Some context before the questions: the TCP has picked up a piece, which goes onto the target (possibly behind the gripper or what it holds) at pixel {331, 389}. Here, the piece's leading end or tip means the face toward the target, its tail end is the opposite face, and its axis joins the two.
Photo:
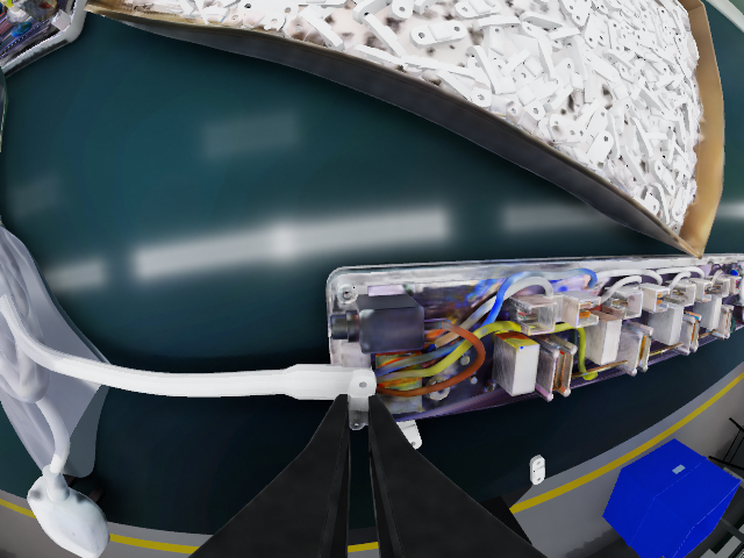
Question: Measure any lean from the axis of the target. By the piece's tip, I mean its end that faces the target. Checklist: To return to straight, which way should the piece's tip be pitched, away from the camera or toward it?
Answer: The tip should be pitched 16° away from the camera.

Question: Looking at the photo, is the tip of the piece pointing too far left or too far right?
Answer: It's pointing too far right.

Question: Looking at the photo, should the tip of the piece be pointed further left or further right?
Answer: It should be pointed further left.

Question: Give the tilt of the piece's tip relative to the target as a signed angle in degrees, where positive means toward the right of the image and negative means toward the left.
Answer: +6°

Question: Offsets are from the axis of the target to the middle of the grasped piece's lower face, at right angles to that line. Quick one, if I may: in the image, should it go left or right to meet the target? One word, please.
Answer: left
